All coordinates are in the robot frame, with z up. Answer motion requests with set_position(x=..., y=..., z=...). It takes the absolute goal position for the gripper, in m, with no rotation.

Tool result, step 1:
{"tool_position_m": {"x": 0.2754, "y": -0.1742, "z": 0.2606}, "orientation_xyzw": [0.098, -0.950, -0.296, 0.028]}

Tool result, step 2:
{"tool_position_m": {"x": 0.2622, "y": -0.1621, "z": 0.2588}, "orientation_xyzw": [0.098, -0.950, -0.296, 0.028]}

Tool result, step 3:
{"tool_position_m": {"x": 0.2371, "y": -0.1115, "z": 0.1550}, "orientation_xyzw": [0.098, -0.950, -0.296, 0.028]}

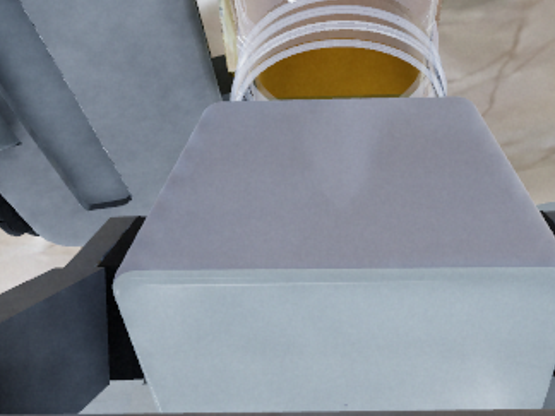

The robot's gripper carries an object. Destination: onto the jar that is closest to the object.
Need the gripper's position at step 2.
{"x": 0.2622, "y": -0.1621, "z": 0.2588}
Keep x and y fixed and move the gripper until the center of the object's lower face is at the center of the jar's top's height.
set_position(x=0.2371, y=-0.1115, z=0.1399)
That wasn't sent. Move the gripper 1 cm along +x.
set_position(x=0.2471, y=-0.1115, z=0.1550)
